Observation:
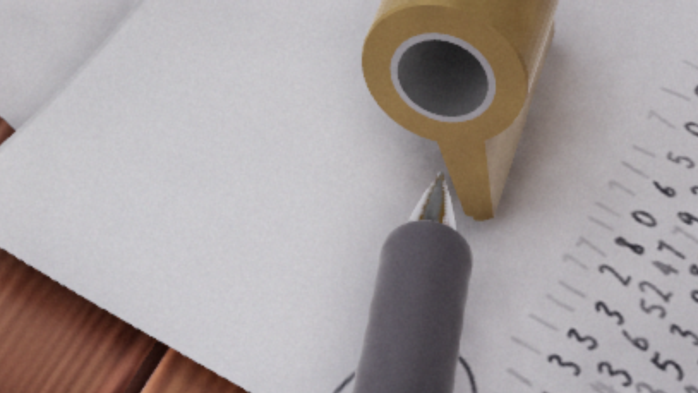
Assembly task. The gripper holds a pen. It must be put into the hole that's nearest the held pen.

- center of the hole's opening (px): [442, 79]
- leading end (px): [441, 173]
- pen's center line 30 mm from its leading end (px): [413, 331]
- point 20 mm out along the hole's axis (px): [399, 192]
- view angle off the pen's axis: 38°
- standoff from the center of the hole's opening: 9.6 mm
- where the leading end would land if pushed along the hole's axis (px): [459, 121]
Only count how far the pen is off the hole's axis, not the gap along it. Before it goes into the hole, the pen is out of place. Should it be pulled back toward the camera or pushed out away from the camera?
Pulled back
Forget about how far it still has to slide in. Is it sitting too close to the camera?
No
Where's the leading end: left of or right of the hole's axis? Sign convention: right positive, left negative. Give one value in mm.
4.3
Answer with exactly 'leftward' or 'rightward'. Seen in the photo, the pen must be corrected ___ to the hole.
leftward
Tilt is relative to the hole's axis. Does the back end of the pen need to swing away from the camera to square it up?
Yes
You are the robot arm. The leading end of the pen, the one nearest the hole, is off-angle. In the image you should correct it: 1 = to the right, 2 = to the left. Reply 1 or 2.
1
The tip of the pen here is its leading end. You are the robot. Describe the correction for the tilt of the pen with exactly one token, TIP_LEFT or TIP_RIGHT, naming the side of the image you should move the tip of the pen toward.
TIP_RIGHT
